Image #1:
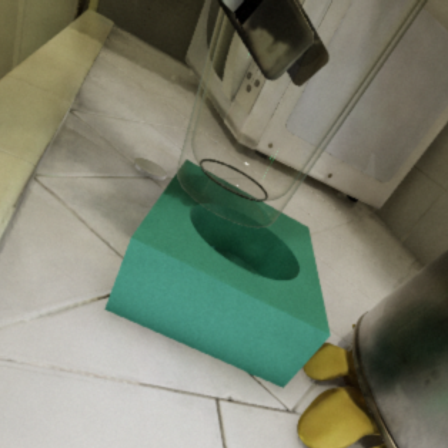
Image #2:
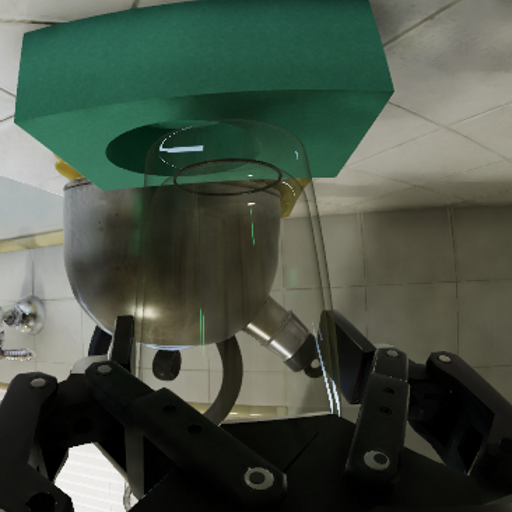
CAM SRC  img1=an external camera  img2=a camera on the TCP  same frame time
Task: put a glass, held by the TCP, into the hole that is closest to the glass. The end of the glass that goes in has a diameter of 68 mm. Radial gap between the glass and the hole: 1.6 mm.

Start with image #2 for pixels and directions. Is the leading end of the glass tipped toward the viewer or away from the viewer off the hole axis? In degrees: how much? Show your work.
If it were straight, the glass would be seen about 69° from end-on
It's seen about 67° from end-on
Its rear end leans 69 - 67 = 2° toward the viewer, so its leading end points away from the viewer
So: away, 2°
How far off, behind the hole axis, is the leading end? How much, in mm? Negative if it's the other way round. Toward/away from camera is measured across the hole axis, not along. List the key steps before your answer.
Image #2: leading end at (225, 150), hole at (183, 153)
Image #1: leading end at (225, 199), hole at (247, 239)
Let g be the gap along the axis, d the offset away from image #2's camera, and s the offset to the right in image #2
s ≈ 17.7 mm
In image #2 it looks -0.6 mm out along the axis: 0.93 g + 0.35 d - 0.02 s = -0.6
In image #1 it looks -23.0 mm across the axis (right is positive): 1.0 d - 0.09 s = -23.0
Solving: g = 7.8 mm, d = -21.4 mm
So: -21.4
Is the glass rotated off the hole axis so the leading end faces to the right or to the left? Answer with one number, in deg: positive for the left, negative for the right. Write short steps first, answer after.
Leading end at (225, 150)
50 mm back along its center line: (232, 274)
If it were straight, that would be at (232, 274)
The difference has a component of 0.3 px to the right
At about 2.62 px/mm, that's 0.3 / 2.62 = 0.1 mm
Its rear end leans asin(0.1 / 50) = 0° that way
So: 0
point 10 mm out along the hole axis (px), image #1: (255, 225)
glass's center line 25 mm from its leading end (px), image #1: (244, 158)
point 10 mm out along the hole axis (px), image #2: (184, 173)
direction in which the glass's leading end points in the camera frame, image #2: [-0.02, -1.00, 0.06]
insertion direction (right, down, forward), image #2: [-0.03, -1.00, 0.03]
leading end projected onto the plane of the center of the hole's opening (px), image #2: (223, 132)
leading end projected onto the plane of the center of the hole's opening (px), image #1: (219, 211)
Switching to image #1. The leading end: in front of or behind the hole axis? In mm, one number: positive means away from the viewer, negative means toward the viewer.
16.9
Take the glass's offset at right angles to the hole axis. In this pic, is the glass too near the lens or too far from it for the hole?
Too far
